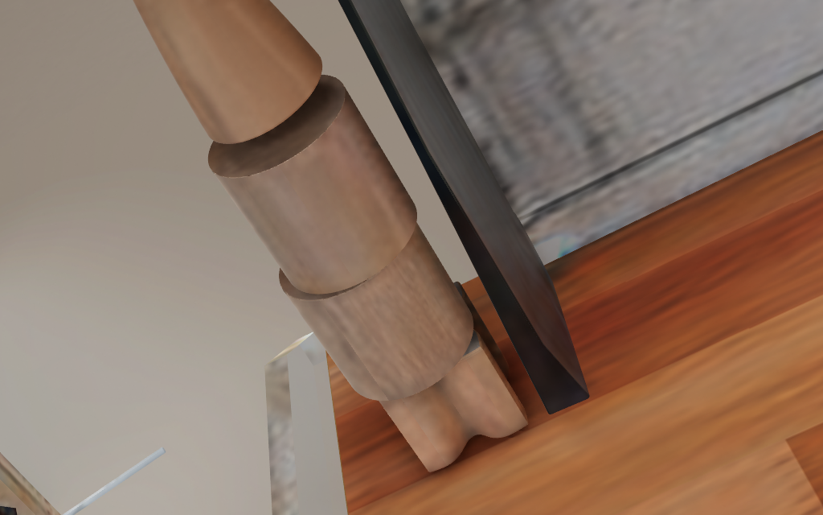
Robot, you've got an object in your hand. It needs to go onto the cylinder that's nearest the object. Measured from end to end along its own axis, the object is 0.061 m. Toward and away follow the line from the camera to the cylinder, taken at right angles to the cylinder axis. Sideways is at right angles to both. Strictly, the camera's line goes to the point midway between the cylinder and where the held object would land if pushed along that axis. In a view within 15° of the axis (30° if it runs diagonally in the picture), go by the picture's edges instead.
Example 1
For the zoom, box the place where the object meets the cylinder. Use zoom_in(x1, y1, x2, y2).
zoom_in(80, 0, 400, 320)
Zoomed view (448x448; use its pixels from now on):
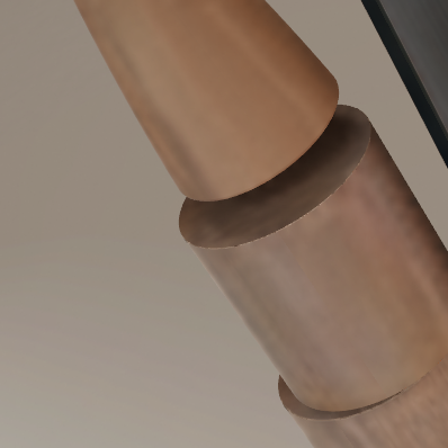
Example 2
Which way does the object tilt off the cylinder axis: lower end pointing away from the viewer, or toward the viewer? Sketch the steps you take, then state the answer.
Lower end at (258, 135)
20 mm back along its center line: (168, 13)
If it were straight, that would be at (175, 7)
The difference has a component of 1.8 px toward the viewer
At about 2.95 px/mm, that's 1.8 / 2.95 = 0.6 mm
Its top leans asin(0.6 / 20) = 2° that way, so its lower end points away from the viewer
So: Away
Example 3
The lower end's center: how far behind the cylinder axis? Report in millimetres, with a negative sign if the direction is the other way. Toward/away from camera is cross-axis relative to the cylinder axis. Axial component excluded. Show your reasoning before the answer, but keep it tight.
Lower end at (258, 135), cylinder at (273, 173)
Gap along the axis ≈ 6.8 mm
Pushed straight on, it lands at (284, 176)
Its miss has a component of 7.8 px toward the viewer
Scale that way ≈ 3.44 px/mm
Offset = 7.8 / 3.44 = 2.3 mm
So: -2.3
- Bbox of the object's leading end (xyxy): [177, 70, 340, 202]
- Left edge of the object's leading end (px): (180, 190)
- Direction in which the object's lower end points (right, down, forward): [0.47, 0.66, 0.59]
